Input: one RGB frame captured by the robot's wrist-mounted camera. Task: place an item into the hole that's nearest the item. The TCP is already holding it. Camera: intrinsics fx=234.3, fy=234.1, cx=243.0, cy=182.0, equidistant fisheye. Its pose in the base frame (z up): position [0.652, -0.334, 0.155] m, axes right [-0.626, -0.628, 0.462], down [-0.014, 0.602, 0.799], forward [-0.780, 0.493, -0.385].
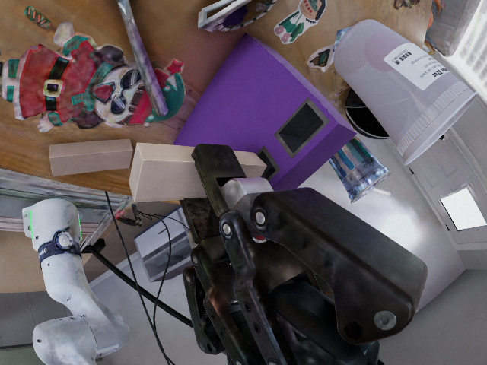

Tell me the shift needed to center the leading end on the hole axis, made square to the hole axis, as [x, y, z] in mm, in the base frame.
[-0.1, 1.0, -1.7]
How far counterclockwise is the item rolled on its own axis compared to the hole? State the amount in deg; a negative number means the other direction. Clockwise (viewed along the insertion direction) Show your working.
Across its leading end, its midline runs from (244, 188) to (260, 158)
Matched to the hole, that would run from (242, 185) to (263, 162)
So it's rolled about 14° counterclockwise
=> 14
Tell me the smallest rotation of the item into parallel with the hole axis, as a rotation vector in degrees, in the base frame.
[0, -5, -4]
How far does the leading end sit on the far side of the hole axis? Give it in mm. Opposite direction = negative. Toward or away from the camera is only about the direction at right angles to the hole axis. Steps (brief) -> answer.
Leading end at (252, 174), hole at (256, 173)
Gap along the axis ≈ 6.9 mm
Pushed straight in, it lands at (258, 174)
Its miss has a component of 2.1 px to the near side
Scale that way ≈ 1.15 px/mm
Offset = 2.1 / 1.15 = 1.8 mm
=> -1.8
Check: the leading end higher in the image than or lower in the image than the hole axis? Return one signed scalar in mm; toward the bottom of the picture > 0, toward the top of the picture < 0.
0.8
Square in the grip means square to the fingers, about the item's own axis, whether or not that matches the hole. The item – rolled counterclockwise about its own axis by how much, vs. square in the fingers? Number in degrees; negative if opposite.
15
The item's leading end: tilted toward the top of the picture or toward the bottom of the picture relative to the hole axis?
Down
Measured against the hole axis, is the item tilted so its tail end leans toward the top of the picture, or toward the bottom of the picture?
Up
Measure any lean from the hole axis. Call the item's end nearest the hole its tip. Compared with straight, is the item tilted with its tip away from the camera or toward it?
It's tilted with its tip toward the camera.
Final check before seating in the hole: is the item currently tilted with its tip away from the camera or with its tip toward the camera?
It is tilted with its tip 6° toward the camera.
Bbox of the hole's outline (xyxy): [239, 150, 275, 194]
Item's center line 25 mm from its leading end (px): (220, 173)
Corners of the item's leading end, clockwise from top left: (254, 152), (267, 165), (250, 196), (238, 181)
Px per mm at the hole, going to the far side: 1.1
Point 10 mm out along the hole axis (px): (246, 173)
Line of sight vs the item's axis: 47 deg
